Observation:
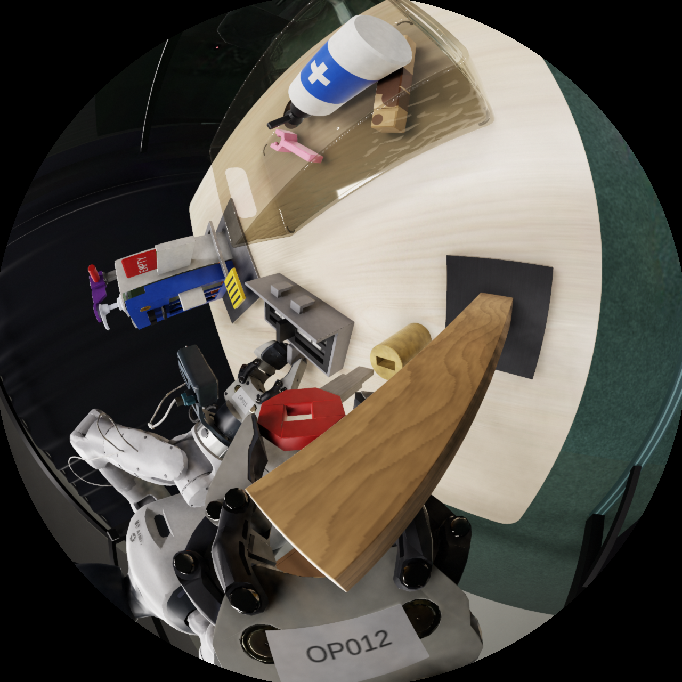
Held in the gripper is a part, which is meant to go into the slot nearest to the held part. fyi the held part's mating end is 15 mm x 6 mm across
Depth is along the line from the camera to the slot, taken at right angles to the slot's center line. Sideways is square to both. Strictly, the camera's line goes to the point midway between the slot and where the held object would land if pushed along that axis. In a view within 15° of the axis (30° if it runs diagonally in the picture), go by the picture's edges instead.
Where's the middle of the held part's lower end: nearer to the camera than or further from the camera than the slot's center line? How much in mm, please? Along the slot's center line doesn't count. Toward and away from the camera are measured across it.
0 mm
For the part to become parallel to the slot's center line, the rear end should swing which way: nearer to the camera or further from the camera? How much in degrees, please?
Further, 10°
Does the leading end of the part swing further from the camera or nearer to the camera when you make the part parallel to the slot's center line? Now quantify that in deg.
Nearer, 10°
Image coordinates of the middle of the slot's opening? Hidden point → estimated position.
(385, 363)
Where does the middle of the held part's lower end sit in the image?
(368, 368)
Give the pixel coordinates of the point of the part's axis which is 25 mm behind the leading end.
(347, 384)
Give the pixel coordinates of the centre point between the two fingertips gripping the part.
(301, 413)
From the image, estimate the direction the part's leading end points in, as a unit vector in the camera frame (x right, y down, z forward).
[0.59, -0.28, 0.76]
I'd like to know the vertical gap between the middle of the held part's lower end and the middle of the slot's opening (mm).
17 mm
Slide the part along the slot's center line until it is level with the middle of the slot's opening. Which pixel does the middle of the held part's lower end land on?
(382, 358)
